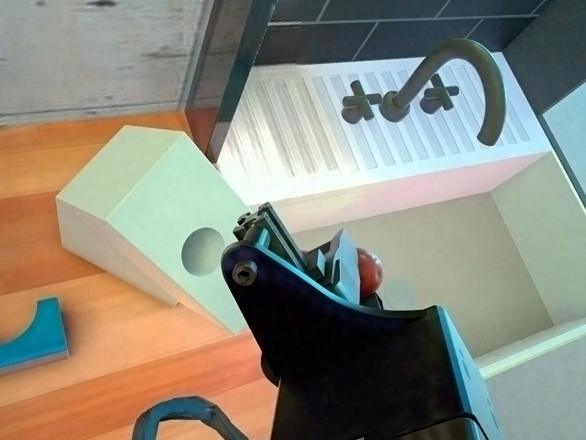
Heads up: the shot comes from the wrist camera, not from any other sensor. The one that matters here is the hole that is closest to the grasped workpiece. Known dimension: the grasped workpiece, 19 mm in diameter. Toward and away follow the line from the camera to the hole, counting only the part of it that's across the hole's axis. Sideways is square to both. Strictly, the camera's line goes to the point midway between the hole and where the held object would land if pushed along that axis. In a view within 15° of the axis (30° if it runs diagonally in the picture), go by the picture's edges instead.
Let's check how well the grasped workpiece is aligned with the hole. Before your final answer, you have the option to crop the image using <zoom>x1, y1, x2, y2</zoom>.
<zoom>150, 200, 260, 310</zoom>
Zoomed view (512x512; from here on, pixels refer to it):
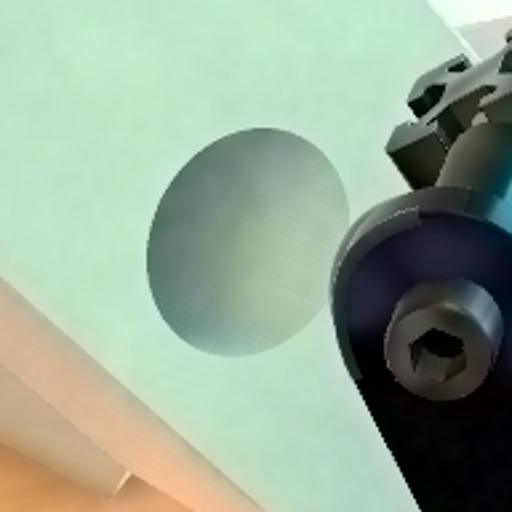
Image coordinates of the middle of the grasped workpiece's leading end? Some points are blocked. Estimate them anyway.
[382, 285]
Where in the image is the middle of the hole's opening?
[251, 242]
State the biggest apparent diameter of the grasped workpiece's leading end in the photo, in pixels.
174
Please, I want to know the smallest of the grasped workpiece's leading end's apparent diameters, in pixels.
120
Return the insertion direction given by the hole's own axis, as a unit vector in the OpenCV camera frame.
[-0.65, -0.18, 0.74]
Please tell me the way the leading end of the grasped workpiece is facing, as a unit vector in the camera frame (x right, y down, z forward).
[-0.79, -0.02, 0.61]
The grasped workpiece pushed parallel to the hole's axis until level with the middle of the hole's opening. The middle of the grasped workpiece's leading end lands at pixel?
[267, 236]
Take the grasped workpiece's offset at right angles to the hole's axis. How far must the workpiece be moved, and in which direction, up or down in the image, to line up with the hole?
1 mm down
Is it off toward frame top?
Yes
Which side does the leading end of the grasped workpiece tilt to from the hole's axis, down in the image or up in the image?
down
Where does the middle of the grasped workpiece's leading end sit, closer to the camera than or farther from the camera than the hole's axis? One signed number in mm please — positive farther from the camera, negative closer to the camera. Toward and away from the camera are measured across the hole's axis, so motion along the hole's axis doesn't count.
1
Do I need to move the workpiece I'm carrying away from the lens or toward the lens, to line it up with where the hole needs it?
I need to move it toward the lens.
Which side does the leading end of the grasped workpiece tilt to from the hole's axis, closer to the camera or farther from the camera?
closer
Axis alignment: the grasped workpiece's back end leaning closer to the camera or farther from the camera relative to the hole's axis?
farther
